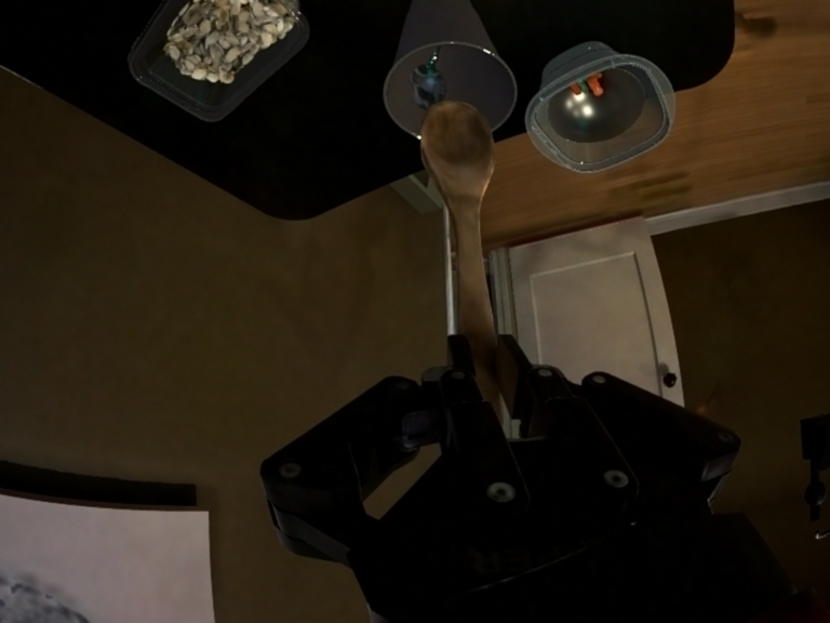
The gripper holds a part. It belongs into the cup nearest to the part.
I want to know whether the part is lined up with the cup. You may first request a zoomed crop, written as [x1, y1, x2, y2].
[290, 0, 600, 310]
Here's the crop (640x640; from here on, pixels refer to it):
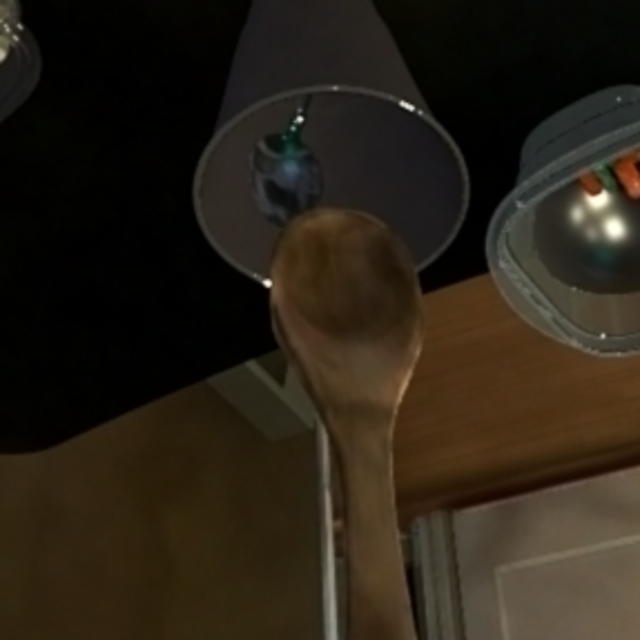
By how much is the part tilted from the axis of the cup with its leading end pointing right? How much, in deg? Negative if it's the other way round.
-1
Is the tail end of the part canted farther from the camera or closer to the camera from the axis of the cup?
closer
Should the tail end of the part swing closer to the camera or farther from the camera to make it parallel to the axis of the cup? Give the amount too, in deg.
2° farther
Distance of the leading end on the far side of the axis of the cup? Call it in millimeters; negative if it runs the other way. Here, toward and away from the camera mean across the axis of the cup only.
-4
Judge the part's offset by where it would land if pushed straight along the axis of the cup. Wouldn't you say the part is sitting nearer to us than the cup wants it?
Yes
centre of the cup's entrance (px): (332, 203)
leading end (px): (336, 214)
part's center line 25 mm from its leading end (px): (342, 260)
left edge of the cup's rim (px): (200, 216)
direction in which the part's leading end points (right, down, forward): [-0.01, -0.93, 0.38]
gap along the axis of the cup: 12 mm
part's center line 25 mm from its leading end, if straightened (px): (341, 262)
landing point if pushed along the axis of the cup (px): (334, 193)
